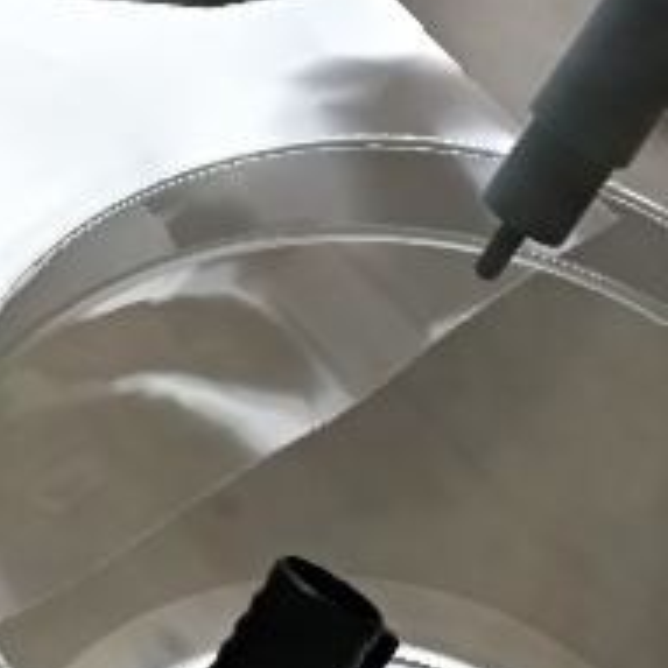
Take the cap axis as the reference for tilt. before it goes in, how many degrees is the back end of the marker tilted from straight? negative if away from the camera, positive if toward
+10°

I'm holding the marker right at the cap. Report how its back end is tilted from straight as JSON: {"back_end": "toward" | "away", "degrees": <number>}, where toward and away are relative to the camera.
{"back_end": "toward", "degrees": 10}

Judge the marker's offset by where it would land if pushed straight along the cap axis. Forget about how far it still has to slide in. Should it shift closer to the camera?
No

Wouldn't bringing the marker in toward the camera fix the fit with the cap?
No

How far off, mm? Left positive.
4.7 mm
